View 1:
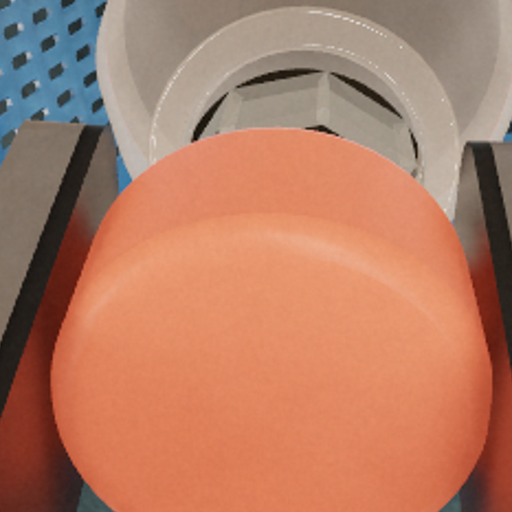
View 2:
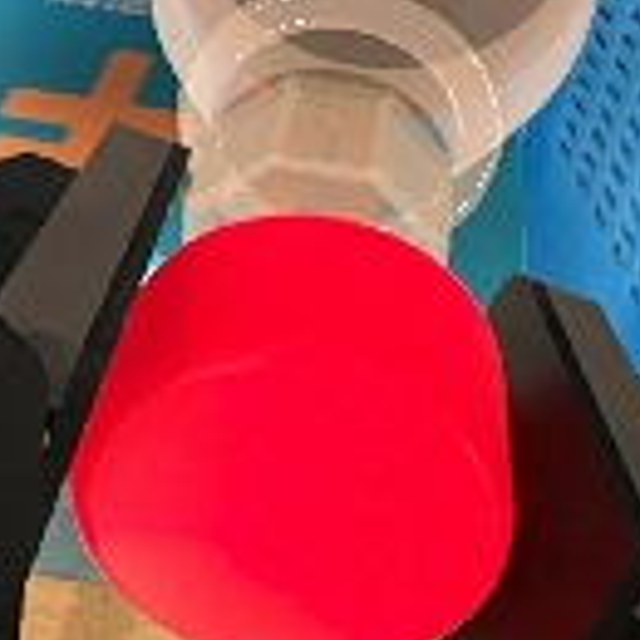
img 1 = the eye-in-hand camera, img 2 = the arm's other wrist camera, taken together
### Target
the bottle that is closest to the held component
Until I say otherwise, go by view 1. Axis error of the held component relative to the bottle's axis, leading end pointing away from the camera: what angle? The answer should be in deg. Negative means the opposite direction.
-6

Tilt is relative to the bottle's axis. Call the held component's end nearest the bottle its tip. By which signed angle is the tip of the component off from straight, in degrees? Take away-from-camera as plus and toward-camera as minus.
-6°

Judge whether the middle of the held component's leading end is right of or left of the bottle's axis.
Left

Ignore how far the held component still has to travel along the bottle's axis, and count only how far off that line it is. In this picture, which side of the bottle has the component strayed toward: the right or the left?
It has strayed toward the left.

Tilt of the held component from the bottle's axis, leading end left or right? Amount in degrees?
Left, 1 degree

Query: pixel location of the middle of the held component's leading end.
(277, 292)

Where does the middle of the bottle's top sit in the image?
(300, 238)

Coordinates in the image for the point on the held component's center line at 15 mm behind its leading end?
(271, 409)

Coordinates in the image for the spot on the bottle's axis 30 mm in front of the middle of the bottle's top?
(290, 419)

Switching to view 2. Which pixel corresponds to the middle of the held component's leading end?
(309, 367)

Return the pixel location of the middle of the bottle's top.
(309, 268)

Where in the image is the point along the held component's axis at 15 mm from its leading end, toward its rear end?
(287, 511)

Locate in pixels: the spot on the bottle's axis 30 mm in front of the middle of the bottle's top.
(250, 567)

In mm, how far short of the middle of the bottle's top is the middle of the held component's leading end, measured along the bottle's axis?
11 mm

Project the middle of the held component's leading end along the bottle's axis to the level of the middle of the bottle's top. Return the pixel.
(325, 274)

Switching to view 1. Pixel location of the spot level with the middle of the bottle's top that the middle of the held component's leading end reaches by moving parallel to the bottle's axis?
(282, 238)

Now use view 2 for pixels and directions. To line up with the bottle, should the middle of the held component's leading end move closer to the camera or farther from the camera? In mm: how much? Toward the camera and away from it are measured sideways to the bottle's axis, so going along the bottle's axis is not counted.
0 mm
